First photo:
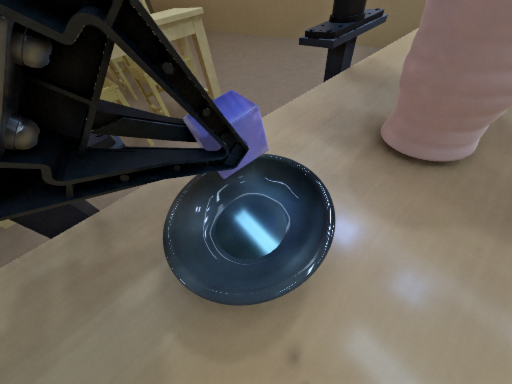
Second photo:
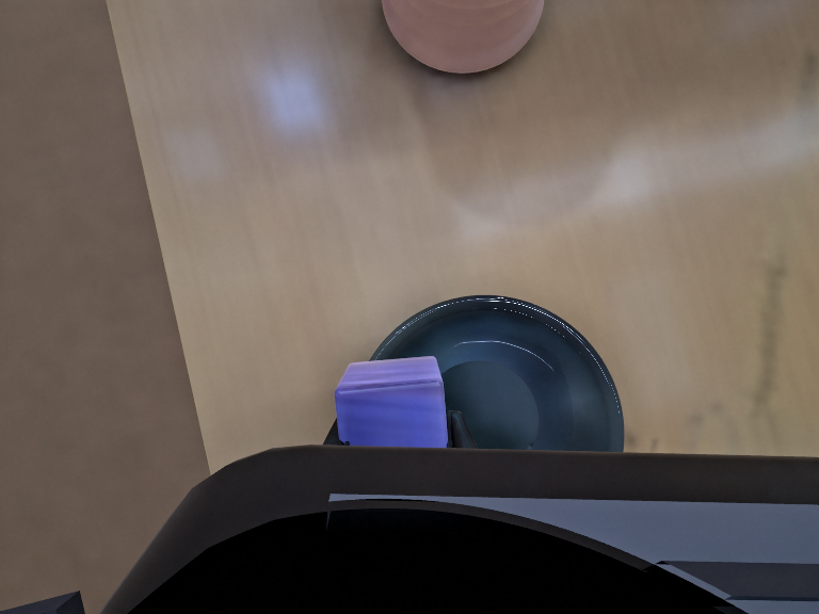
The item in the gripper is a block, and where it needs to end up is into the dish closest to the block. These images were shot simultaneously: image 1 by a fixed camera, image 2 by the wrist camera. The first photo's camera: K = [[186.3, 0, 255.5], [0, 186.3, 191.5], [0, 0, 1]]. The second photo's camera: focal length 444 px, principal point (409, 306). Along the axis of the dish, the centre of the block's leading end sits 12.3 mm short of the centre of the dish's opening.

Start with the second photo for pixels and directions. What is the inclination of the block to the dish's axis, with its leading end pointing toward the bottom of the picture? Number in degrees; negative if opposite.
-8

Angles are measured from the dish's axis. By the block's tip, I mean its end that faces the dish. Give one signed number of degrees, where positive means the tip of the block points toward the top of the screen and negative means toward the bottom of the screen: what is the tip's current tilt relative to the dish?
8

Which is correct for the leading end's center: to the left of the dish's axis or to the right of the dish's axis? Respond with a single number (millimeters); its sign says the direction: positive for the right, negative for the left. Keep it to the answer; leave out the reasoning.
-30

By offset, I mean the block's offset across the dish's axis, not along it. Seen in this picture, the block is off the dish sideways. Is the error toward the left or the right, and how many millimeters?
Toward the left, 30 mm

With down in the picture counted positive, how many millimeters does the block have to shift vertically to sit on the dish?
11 mm
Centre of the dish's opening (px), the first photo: (245, 206)
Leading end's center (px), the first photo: (236, 153)
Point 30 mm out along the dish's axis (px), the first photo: (233, 166)
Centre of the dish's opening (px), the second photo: (485, 432)
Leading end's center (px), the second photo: (396, 407)
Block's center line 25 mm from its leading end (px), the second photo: (394, 441)
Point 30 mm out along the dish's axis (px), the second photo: (503, 461)
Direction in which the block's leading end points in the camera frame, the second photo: [-0.01, -0.11, 0.99]
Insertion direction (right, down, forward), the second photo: [0.02, 0.03, 1.00]
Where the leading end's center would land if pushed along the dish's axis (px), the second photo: (398, 400)
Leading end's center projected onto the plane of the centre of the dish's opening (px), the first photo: (240, 168)
